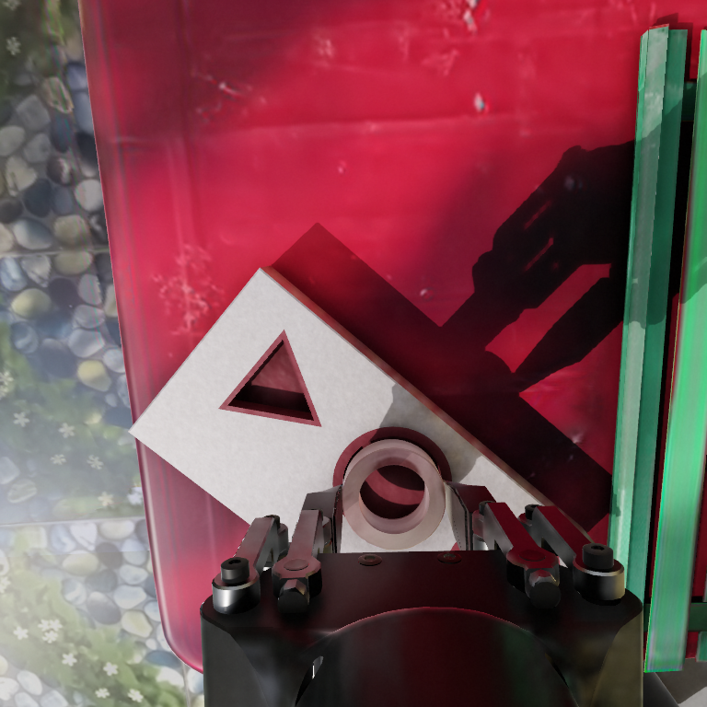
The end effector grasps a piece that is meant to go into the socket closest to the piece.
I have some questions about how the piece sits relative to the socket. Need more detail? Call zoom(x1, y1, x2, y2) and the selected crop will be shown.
zoom(300, 370, 500, 570)
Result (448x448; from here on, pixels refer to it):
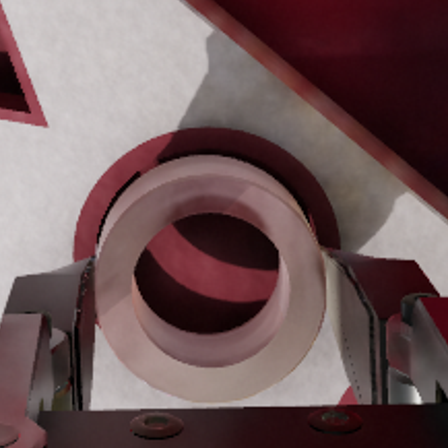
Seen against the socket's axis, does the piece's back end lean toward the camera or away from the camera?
Toward
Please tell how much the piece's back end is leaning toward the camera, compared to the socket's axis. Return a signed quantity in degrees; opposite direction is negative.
7
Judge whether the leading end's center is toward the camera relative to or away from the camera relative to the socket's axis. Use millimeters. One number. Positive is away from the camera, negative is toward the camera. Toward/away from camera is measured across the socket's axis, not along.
0
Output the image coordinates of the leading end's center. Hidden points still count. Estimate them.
(206, 262)
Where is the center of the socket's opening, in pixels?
(206, 254)
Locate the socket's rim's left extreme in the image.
(96, 269)
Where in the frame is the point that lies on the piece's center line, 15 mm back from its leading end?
(210, 287)
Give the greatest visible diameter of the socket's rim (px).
222 px
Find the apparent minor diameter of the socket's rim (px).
206 px
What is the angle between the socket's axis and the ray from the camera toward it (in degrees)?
25°
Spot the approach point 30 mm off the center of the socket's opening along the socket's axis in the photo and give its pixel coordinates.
(217, 328)
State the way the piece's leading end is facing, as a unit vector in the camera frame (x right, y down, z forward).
[0.02, -0.06, 1.00]
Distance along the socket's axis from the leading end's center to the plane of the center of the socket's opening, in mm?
4 mm
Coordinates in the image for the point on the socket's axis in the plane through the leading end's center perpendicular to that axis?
(208, 264)
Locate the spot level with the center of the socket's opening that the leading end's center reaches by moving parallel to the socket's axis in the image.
(204, 252)
